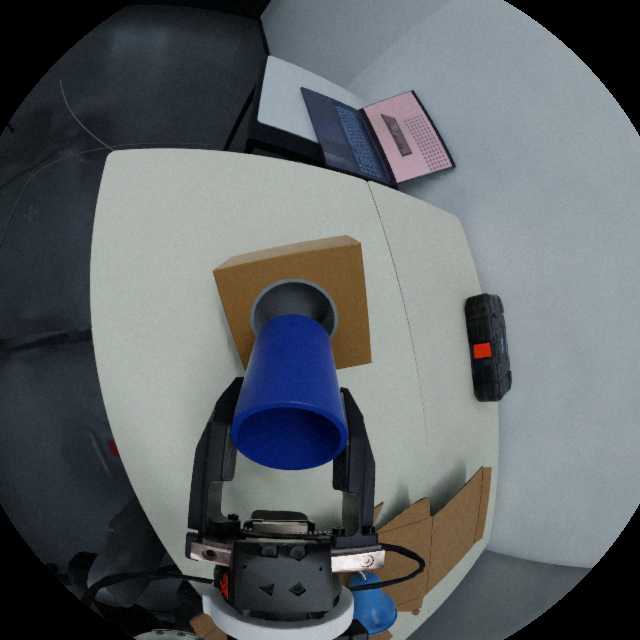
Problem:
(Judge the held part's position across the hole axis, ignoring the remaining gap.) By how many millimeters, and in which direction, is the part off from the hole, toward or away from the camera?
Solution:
15 mm away from the camera
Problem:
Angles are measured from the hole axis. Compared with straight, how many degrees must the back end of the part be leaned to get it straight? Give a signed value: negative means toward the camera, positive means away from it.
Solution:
-2°
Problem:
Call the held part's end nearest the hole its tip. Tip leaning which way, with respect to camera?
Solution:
Toward the camera.
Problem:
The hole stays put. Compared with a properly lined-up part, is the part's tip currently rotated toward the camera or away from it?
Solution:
The tip is rotated 2° toward the camera.
